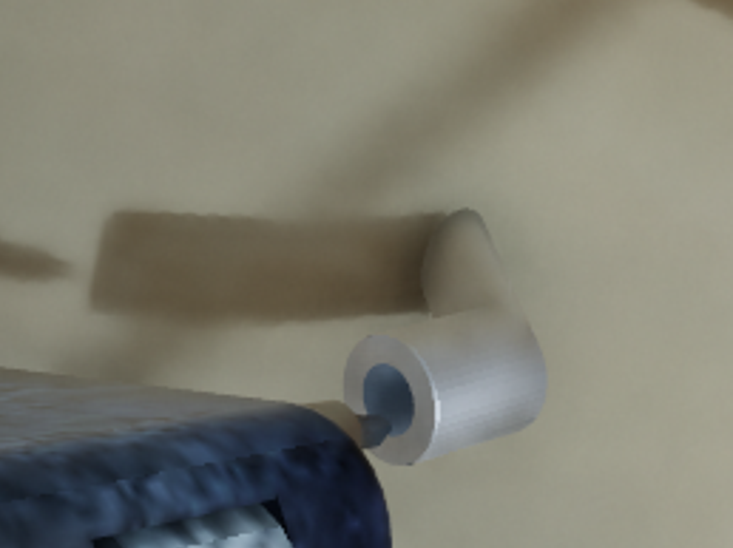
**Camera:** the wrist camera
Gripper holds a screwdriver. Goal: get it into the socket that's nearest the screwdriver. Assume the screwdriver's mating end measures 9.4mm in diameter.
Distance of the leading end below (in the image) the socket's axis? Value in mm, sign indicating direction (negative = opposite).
3.4
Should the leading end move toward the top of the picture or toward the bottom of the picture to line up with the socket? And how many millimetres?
Up, 3.4 mm
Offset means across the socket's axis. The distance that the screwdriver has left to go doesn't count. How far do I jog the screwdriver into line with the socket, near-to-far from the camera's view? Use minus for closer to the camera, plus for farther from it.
+1.3 mm
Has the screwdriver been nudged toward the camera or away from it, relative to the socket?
Toward it
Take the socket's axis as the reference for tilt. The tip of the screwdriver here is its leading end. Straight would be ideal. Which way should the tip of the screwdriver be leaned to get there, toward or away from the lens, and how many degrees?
Toward the lens, 9.1°
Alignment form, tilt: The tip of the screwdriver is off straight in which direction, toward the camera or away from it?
The tip is off straight by 9.1° away from the camera.
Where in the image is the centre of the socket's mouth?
(388, 400)
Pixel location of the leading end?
(389, 425)
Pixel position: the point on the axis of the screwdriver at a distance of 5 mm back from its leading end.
(366, 429)
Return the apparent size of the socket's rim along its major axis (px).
75 px
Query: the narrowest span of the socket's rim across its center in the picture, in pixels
49 px
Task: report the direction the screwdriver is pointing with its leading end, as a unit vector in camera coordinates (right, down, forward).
[0.67, -0.03, 0.74]
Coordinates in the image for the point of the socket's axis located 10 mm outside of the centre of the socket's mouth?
(334, 414)
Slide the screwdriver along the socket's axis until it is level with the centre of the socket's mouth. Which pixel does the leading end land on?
(400, 422)
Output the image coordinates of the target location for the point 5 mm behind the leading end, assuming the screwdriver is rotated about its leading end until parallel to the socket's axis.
(362, 433)
